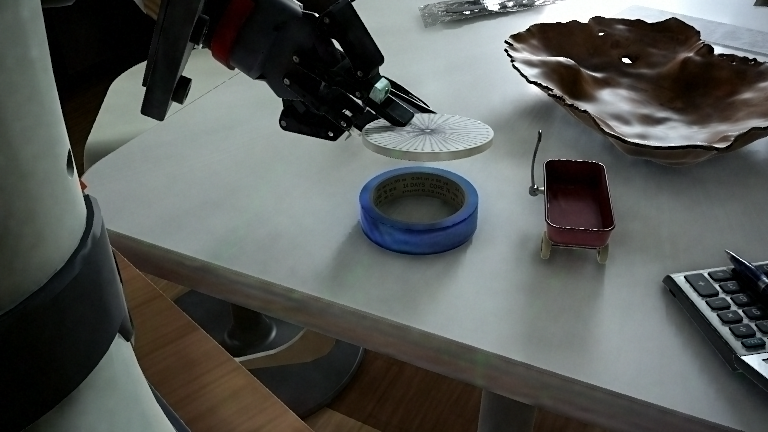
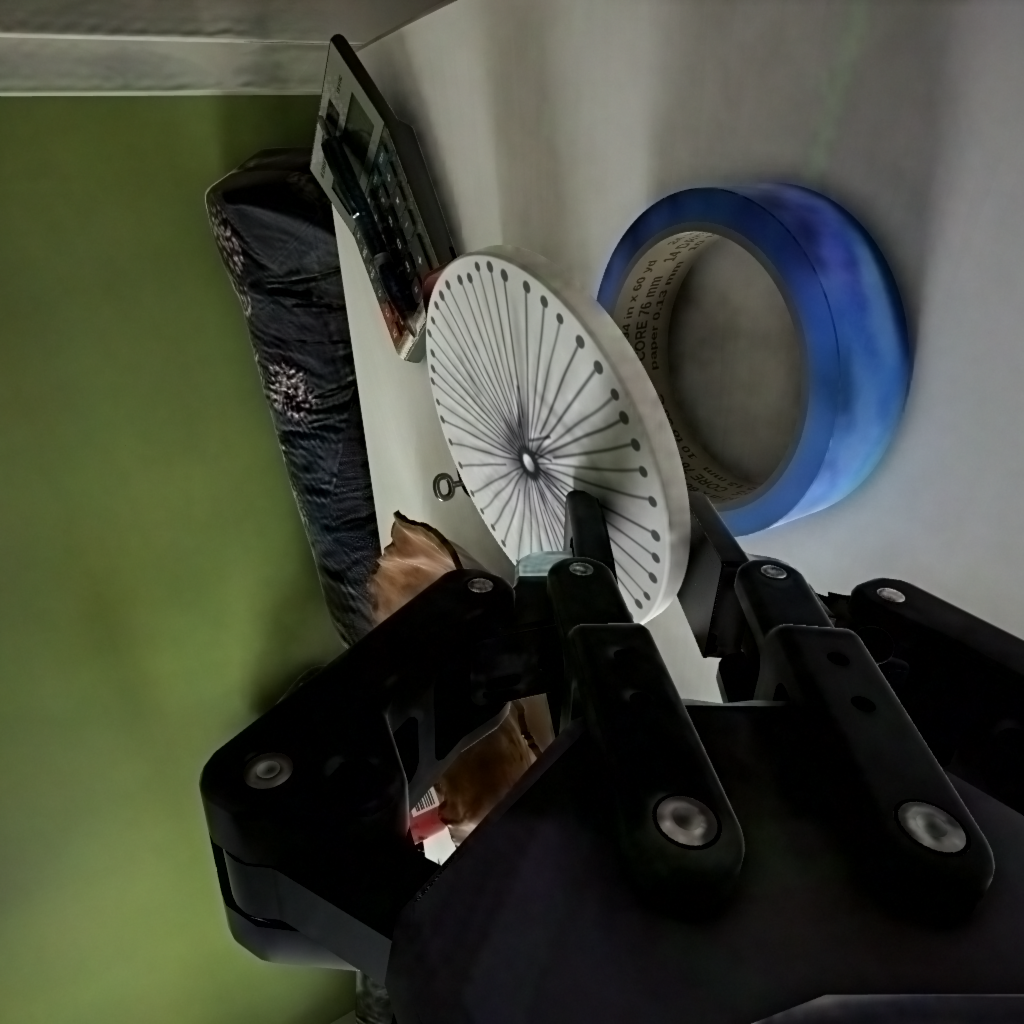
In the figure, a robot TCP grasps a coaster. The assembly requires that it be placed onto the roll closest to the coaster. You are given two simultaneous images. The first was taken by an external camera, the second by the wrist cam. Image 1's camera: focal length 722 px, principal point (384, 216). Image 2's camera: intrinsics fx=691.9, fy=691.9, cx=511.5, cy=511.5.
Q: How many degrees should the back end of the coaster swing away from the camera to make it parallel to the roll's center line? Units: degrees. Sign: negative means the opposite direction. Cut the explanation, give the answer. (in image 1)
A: -10.5

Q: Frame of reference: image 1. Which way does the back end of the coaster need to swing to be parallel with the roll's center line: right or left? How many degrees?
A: Left, 0.4°

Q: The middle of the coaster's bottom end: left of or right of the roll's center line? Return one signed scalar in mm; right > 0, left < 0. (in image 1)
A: 6

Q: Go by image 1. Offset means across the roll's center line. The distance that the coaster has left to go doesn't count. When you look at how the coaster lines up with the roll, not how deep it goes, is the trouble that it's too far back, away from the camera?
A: Yes

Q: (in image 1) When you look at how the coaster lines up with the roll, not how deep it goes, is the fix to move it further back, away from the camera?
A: No
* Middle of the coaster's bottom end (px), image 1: (427, 140)
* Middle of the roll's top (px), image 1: (418, 195)
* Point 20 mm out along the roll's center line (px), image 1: (418, 174)
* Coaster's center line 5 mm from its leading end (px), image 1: (427, 134)
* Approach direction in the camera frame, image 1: [0.02, 0.83, 0.56]
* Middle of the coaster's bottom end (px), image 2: (549, 445)
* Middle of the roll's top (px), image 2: (689, 374)
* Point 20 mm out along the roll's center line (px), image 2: (632, 387)
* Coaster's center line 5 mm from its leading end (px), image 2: (534, 452)
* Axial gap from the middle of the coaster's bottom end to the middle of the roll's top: 45 mm
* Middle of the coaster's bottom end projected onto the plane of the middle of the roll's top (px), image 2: (681, 412)
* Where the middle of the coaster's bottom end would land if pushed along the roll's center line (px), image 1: (426, 189)
